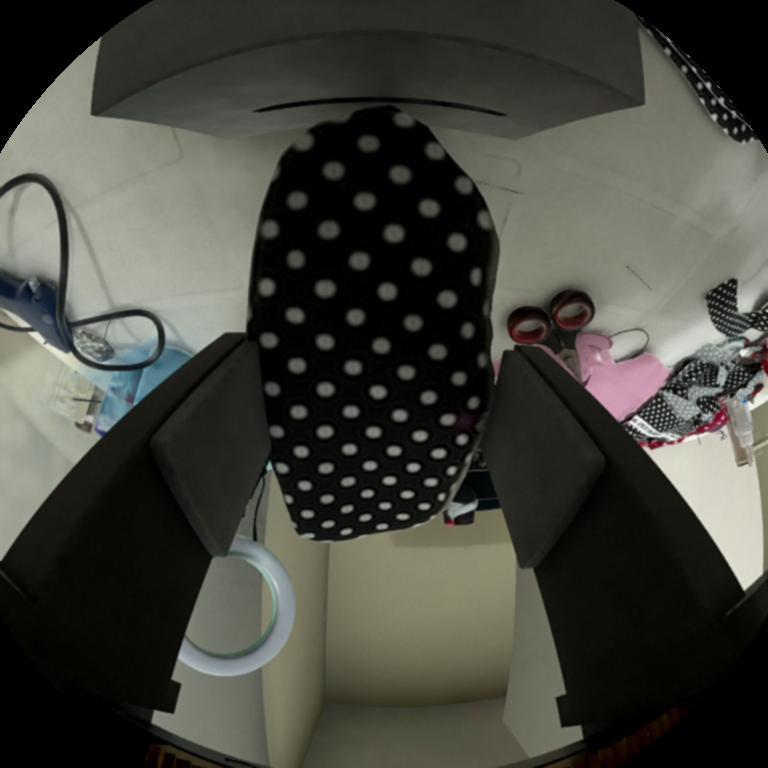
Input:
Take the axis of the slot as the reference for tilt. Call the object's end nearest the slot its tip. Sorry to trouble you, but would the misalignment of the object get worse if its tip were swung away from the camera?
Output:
Yes
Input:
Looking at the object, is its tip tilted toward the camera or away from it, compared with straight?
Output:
away
